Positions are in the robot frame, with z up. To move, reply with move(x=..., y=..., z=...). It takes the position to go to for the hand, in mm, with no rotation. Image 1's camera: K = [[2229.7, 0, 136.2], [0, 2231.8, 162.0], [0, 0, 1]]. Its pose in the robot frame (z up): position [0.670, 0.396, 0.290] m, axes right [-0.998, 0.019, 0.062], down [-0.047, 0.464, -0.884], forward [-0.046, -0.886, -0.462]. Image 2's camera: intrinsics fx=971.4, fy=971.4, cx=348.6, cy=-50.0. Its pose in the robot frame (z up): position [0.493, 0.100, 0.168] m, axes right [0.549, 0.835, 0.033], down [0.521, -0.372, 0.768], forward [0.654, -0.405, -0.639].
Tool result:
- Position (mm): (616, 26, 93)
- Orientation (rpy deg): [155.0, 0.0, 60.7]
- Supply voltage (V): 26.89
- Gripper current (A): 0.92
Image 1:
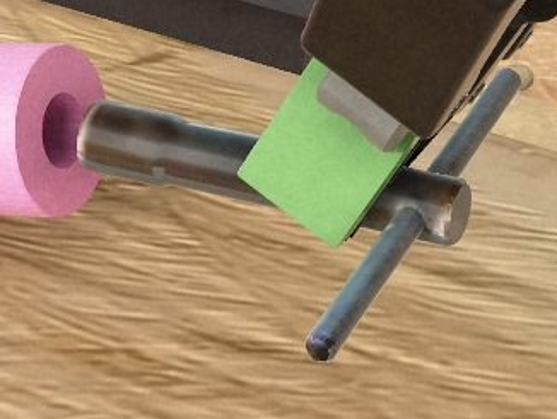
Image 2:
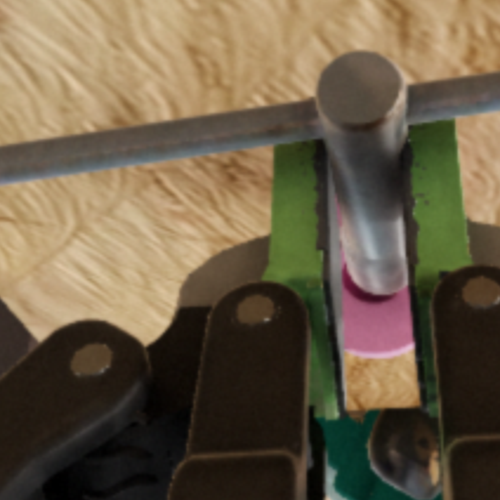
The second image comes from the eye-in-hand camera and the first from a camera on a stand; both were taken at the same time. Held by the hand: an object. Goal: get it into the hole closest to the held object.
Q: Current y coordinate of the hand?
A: 26

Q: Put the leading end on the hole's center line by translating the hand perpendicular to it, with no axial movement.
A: move(x=615, y=25, z=93)
